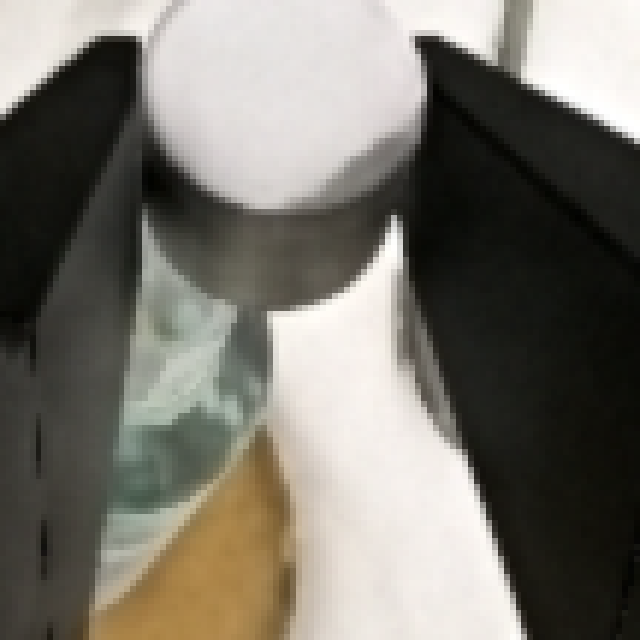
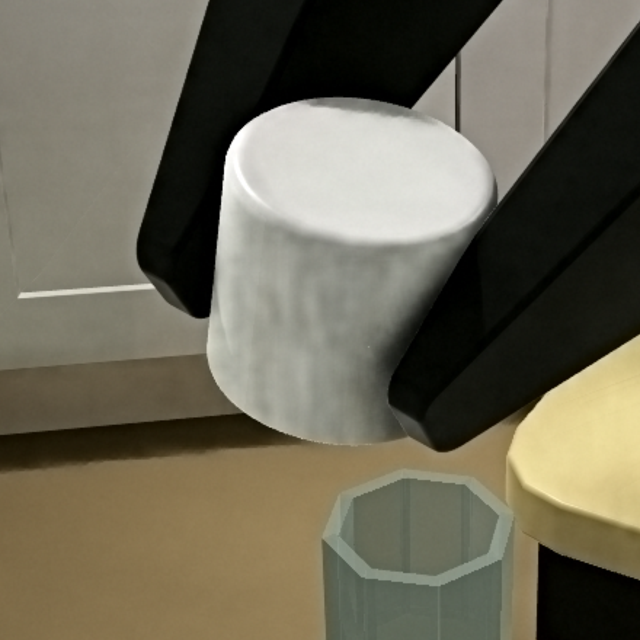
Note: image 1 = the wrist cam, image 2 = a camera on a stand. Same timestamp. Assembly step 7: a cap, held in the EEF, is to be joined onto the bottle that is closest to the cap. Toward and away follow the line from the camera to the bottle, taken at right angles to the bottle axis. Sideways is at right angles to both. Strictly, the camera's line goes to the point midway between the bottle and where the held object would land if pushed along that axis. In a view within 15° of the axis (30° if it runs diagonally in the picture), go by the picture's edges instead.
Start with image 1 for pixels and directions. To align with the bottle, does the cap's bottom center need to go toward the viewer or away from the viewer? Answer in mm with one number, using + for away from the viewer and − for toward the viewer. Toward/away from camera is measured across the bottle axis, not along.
-5

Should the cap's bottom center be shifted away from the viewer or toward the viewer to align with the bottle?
Toward

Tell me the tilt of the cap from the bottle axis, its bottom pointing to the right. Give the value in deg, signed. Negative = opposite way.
+9

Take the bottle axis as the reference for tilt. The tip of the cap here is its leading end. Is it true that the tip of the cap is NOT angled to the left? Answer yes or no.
yes

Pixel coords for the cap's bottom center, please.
(267, 188)

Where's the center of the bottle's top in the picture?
(163, 269)

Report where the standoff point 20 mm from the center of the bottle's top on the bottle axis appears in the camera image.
(197, 190)

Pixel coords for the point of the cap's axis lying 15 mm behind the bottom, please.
(277, 113)

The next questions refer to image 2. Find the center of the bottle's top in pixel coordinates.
(419, 525)

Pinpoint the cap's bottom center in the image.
(339, 361)

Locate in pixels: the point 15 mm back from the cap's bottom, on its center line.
(357, 226)

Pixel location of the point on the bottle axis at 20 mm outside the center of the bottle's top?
(418, 346)

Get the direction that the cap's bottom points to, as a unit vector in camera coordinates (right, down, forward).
[-0.23, 0.75, 0.62]

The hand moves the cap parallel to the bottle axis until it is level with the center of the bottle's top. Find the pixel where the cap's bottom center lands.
(344, 509)

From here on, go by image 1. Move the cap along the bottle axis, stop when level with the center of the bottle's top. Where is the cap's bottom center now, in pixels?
(232, 253)

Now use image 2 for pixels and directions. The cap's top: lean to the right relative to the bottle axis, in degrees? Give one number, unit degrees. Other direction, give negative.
+7
